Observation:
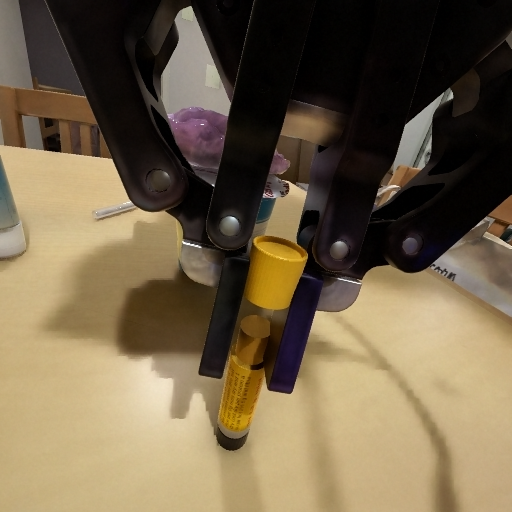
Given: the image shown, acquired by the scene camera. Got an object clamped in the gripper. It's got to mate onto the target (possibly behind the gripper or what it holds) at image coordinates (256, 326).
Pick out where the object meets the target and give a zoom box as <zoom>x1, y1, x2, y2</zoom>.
<zoom>140, 180, 390, 430</zoom>
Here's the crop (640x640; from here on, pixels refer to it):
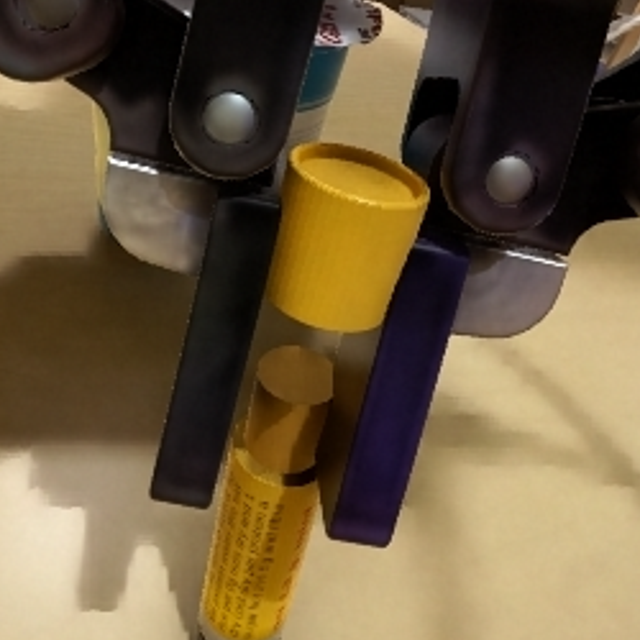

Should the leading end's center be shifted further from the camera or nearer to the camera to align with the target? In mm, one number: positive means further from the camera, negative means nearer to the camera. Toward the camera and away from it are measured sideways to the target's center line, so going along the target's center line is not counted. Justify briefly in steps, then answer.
Leading end at (322, 292), target at (299, 374)
Gap along the axis ≈ 19.7 mm
Pushed straight on, it lands at (292, 419)
Its miss has a component of 45.3 px nearer to the camera
Scale that way ≈ 5.35 px/mm
Offset = 45.3 / 5.35 = 8.5 mm
Answer: +8.5

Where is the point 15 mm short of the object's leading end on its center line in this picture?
(359, 173)

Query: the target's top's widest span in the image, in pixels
84 px

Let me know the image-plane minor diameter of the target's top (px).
57 px

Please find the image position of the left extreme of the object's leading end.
(258, 272)

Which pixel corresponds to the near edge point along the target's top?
(291, 403)

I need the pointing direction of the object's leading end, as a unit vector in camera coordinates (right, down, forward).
[-0.24, 0.89, 0.40]

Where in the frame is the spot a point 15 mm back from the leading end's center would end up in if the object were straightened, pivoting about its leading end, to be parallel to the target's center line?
(351, 174)
